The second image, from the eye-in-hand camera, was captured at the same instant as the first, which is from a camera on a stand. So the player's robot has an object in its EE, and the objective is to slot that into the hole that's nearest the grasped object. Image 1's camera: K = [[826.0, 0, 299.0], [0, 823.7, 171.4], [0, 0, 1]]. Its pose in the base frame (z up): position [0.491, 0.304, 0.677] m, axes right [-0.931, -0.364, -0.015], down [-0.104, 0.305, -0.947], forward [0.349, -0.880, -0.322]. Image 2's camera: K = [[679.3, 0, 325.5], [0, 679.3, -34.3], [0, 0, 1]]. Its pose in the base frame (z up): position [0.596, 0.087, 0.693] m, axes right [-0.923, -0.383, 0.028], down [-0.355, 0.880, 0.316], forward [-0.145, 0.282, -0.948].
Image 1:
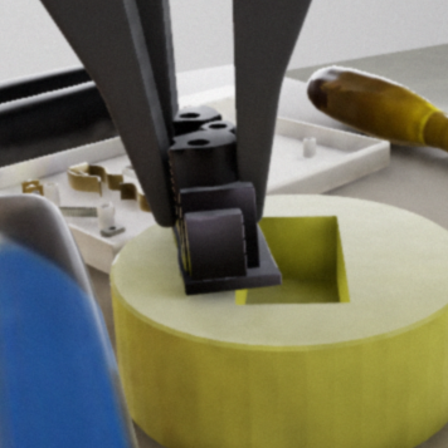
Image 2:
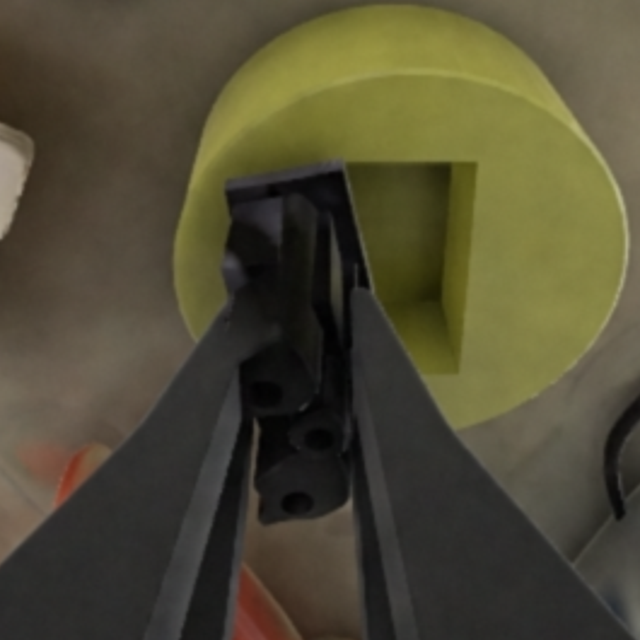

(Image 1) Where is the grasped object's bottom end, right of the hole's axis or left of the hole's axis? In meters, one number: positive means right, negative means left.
-0.0149
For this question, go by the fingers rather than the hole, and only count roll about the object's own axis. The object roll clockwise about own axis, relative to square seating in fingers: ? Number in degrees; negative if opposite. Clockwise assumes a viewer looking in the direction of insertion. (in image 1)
-12
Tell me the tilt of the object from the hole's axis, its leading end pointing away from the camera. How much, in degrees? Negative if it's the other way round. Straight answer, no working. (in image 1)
+1
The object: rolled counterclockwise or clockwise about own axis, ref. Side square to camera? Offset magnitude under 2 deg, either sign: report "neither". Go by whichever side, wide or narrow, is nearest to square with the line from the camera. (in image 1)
counterclockwise
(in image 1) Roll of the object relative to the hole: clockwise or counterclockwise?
counterclockwise
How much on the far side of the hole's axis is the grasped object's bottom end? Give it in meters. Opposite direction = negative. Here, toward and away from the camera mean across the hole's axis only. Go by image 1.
+0.0027
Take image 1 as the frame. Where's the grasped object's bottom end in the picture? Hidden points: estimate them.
[219, 247]
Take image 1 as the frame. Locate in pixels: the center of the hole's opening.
[291, 255]
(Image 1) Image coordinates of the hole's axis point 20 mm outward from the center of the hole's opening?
[289, 164]
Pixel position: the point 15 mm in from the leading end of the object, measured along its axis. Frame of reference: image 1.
[216, 181]
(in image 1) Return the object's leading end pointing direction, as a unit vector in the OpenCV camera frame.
[0.01, 0.94, 0.33]
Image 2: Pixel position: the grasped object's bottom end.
[310, 272]
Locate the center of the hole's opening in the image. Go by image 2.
[402, 275]
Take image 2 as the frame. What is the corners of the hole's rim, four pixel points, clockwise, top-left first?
[338, 162], [479, 161], [458, 374], [334, 376]
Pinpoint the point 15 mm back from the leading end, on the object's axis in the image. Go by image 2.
[311, 353]
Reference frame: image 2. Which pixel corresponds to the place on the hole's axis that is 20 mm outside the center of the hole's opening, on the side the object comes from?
[422, 386]
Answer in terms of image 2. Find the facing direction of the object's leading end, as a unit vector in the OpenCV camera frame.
[-0.03, -0.33, 0.94]
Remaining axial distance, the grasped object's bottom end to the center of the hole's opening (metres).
0.0011 m
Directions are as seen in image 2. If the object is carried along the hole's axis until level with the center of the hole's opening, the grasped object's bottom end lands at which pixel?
[310, 266]
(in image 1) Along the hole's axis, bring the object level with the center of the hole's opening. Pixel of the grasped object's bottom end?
[220, 252]
